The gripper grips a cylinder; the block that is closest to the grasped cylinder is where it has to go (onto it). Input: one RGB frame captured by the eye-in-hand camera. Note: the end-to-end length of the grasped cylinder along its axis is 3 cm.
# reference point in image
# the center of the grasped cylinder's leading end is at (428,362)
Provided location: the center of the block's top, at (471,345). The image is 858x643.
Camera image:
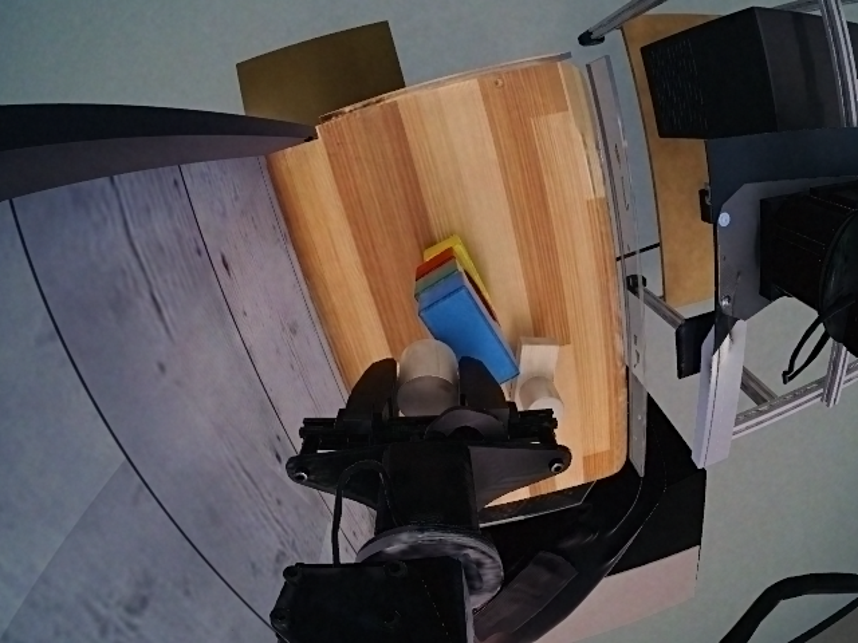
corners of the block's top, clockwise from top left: (416,314), (465,285), (521,374), (476,399)
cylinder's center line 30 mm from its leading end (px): (428,400)
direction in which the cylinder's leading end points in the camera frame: [0.00, -0.48, 0.88]
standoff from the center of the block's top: 10.2 mm
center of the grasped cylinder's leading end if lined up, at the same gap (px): (473,355)
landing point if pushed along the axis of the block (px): (428,353)
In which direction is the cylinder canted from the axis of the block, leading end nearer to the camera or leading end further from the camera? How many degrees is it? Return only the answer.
nearer, 6 degrees
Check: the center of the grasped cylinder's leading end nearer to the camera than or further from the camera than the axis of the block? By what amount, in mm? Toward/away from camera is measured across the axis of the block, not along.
further, 2.1 mm
